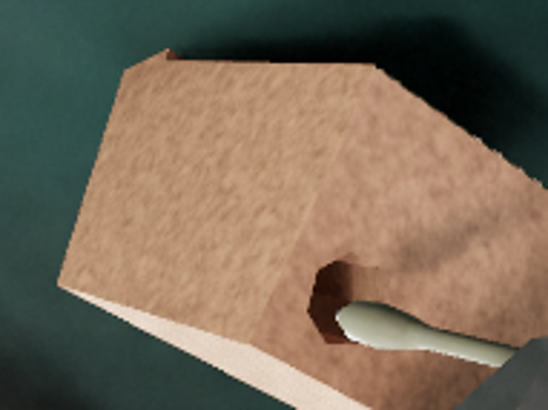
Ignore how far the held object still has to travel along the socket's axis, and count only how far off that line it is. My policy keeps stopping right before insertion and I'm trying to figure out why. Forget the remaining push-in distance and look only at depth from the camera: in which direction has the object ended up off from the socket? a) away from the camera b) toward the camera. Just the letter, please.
b
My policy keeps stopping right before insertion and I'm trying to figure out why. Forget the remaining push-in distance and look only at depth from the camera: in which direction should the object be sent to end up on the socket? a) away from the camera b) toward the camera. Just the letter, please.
a
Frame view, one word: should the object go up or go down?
up
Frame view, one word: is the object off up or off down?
down
